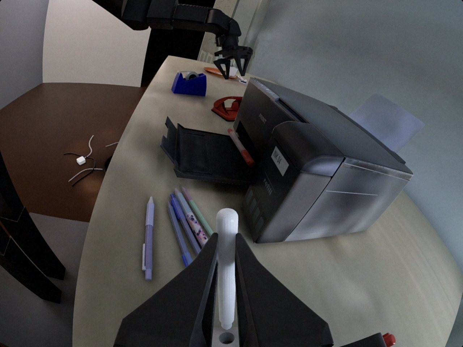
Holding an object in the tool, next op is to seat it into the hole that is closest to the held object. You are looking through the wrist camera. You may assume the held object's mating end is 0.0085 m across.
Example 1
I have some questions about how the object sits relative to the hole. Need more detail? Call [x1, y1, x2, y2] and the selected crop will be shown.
[210, 247, 310, 347]
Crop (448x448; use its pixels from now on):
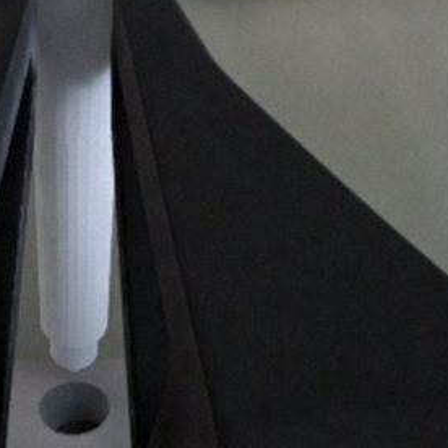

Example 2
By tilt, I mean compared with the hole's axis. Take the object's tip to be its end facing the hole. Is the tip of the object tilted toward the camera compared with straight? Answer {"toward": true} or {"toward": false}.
{"toward": false}
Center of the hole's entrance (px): (74, 407)

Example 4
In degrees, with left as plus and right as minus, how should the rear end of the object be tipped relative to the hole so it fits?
+4°
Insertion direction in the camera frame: [0.07, 0.98, 0.16]
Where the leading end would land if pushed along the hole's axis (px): (74, 372)
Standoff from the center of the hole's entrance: 1 mm
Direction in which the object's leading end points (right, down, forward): [-0.02, 0.97, 0.25]
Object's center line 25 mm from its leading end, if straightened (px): (61, 291)
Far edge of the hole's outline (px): (69, 382)
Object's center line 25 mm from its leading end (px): (74, 301)
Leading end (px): (74, 368)

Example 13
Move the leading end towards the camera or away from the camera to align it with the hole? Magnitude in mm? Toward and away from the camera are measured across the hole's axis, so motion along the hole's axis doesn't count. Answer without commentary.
9 mm towards

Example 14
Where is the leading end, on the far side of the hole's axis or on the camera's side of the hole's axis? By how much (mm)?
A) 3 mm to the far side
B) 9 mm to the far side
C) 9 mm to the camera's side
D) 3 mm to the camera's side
B
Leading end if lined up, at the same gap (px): (73, 404)

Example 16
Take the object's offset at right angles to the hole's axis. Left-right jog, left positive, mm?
1 mm
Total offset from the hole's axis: 9 mm
